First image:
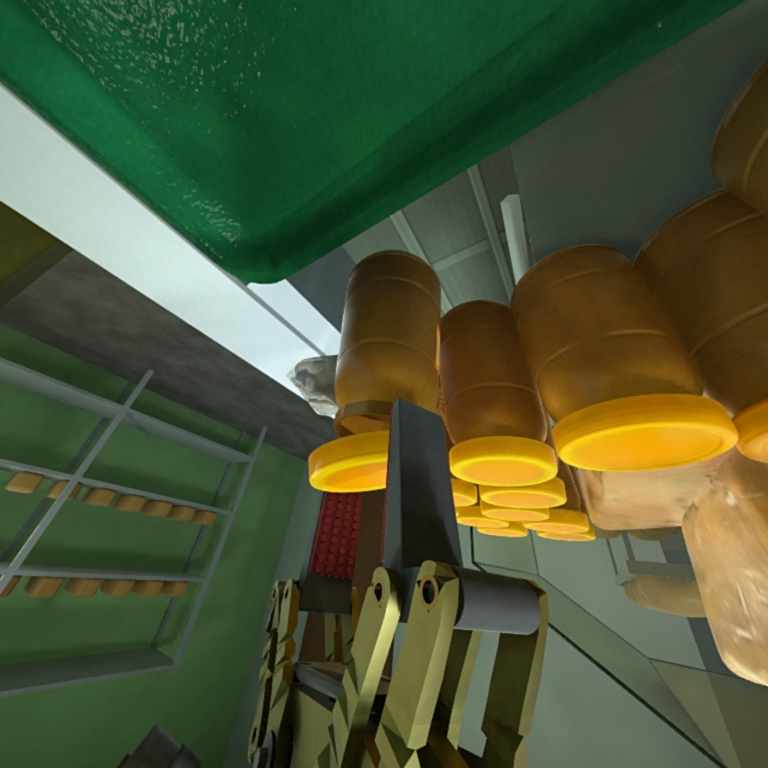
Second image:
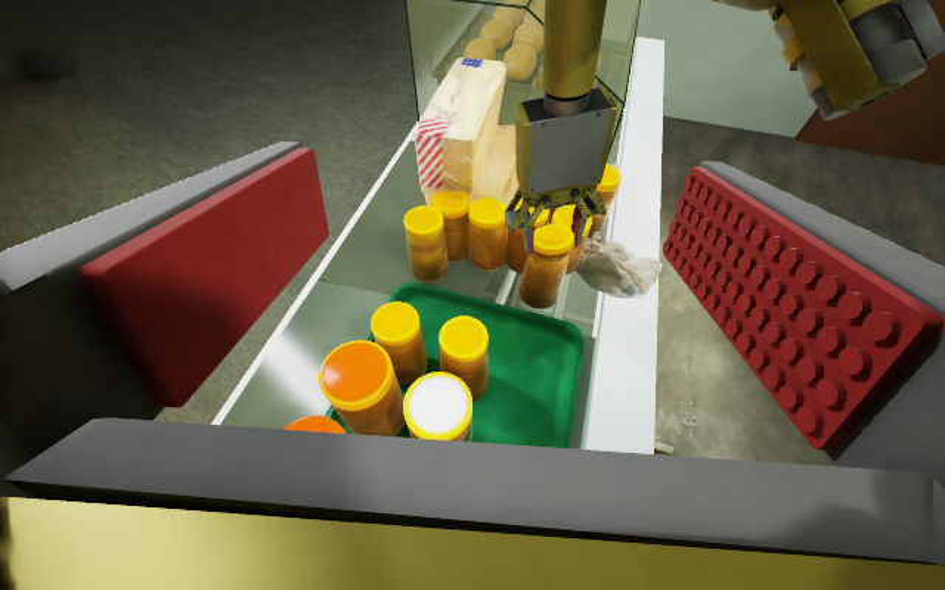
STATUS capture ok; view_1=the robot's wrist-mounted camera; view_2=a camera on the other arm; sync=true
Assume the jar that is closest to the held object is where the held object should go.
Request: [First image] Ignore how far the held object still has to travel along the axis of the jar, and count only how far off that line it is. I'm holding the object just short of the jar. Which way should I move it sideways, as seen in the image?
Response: Right.
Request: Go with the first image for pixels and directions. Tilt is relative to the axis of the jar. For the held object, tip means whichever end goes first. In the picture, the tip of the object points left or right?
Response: left
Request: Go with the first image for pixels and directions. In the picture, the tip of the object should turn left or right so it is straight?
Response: right
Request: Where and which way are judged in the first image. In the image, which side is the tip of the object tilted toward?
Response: Left
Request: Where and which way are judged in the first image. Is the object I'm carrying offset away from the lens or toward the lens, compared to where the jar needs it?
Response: It's offset toward the lens.
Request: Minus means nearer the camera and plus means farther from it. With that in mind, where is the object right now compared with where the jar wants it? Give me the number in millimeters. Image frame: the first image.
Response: -5.4 mm
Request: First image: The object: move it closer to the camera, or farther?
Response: Farther
